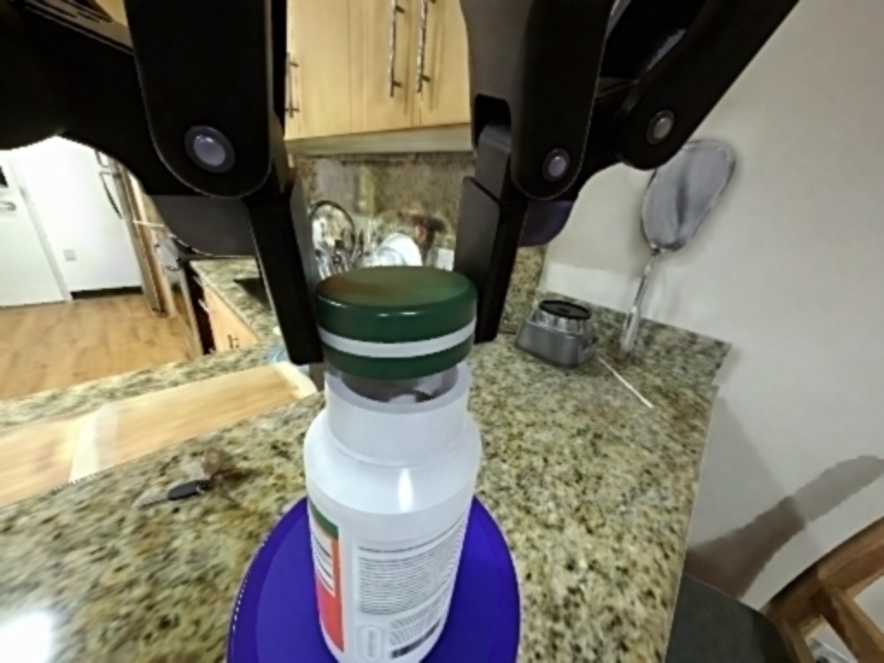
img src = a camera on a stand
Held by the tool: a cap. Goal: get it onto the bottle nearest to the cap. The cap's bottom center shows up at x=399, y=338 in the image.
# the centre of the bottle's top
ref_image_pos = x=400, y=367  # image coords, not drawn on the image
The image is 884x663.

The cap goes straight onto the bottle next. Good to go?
Not yet. Swing the cap's rear end 5° to the right, pivoting on its bottom. Shift the cap 0.7 mm to the right and 1.7 mm toward the viewer. Then guide it straight on.
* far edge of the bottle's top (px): x=402, y=336
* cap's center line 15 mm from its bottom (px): x=397, y=281
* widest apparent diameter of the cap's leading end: 153 px
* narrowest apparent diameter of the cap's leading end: 68 px
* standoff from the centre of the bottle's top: 7.6 mm
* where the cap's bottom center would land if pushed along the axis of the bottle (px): x=398, y=363
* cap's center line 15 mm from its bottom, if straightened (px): x=402, y=281
